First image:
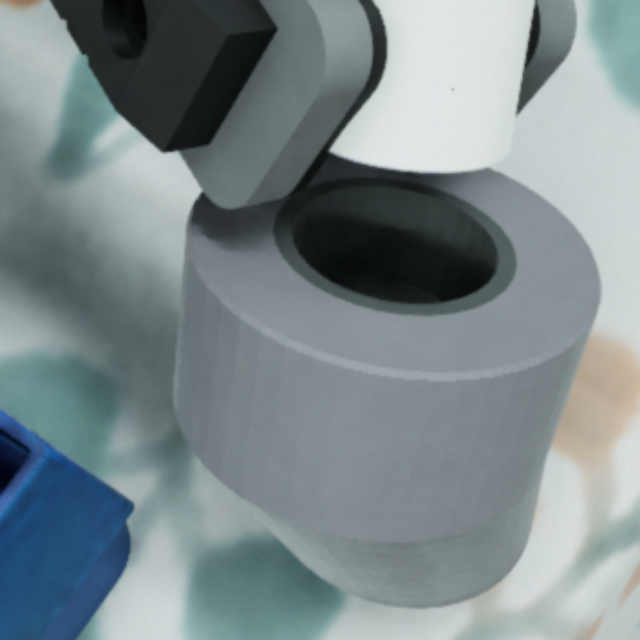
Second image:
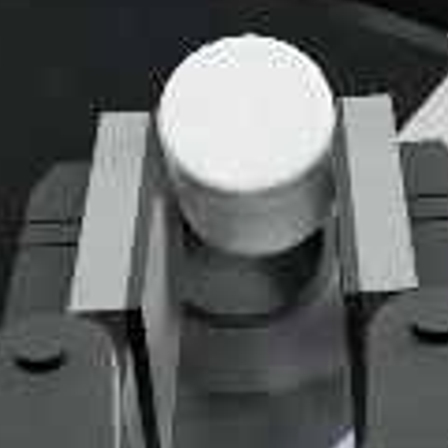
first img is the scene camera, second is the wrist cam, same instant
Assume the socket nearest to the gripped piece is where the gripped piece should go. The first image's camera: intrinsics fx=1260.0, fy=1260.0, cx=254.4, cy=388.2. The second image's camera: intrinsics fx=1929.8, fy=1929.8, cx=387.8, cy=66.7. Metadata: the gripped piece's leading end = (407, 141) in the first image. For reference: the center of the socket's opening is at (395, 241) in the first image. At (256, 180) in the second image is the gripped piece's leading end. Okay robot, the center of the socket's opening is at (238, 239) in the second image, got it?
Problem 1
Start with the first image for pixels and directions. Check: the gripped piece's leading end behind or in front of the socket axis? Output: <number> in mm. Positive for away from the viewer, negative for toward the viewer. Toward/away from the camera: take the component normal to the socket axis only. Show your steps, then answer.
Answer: The first image: leading end at (407, 141), socket at (395, 241)
The second image: leading end at (256, 180), socket at (238, 239)
Let g be the gap along the axis, d the offset away from the first image's camera, and s the offset to the right in the first image
s ≈ -0.8 mm
In the first image it looks 8.8 mm out along the axis: 0.85 g + 0.53 d = 8.8
In the second image it looks 6.5 mm out along the axis: 0.52 g - 0.61 d + 0.6 s = 6.5
Solving: g = 11.4 mm, d = -1.7 mm
Answer: -1.7

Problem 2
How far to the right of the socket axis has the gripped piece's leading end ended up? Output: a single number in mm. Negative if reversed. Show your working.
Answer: Leading end at (407, 141), socket at (395, 241)
Gap along the axis ≈ 11.4 mm
Pushed straight in, it lands at (385, 248)
Its miss has a component of 8.3 px to the left
Scale that way ≈ 10.6 px/mm
Offset = 8.3 / 10.6 = 0.8 mm
Answer: -0.8

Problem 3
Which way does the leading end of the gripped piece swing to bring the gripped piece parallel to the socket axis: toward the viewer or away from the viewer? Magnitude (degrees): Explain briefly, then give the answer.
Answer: If it were straight, the gripped piece would be seen about 62° from end-on
It's seen about 74° from end-on
Its back end leans 74 - 62 = 12° away from the viewer, so its leading end points toward the viewer
Answer: away, 12°

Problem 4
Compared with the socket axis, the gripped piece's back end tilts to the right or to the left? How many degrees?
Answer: left, 4°
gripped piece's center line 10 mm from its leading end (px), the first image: (422, 26)
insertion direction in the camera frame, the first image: [-0.10, 0.76, 0.64]
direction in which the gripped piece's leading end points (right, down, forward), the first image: [-0.07, 0.88, 0.47]
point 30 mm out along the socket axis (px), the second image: (245, 84)
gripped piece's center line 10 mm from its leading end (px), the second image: (250, 143)
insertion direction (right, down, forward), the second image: [-0.09, 0.60, 0.80]
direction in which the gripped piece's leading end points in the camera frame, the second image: [0.00, 0.44, 0.90]
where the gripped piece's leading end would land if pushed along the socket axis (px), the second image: (253, 235)

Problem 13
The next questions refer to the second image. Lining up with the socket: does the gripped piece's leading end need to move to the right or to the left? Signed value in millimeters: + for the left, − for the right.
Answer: 1.7

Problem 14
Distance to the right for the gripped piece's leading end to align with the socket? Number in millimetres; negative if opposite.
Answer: -1.7

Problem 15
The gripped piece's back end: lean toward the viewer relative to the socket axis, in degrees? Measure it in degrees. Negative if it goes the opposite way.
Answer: 11

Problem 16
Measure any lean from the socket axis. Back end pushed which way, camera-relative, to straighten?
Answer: Away from the camera.
